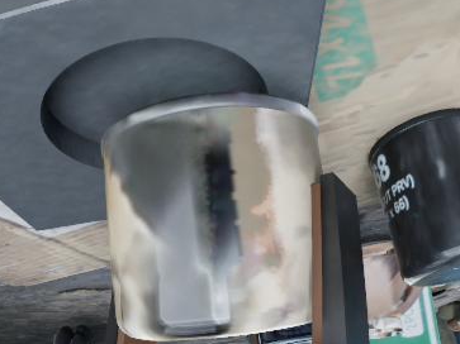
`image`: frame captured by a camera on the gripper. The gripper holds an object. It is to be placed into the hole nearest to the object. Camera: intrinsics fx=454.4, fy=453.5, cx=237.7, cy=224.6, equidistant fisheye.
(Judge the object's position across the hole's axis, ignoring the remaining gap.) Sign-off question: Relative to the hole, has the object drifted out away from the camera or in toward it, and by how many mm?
Out away from the camera, 2.5 mm

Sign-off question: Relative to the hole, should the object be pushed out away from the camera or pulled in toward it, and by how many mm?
In toward the camera, 2.5 mm

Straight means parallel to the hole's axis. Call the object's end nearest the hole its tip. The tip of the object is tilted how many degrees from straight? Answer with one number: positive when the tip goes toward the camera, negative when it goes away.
+12°

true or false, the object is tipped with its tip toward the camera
true

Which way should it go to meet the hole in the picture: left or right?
Left

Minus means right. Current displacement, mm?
-16.4 mm
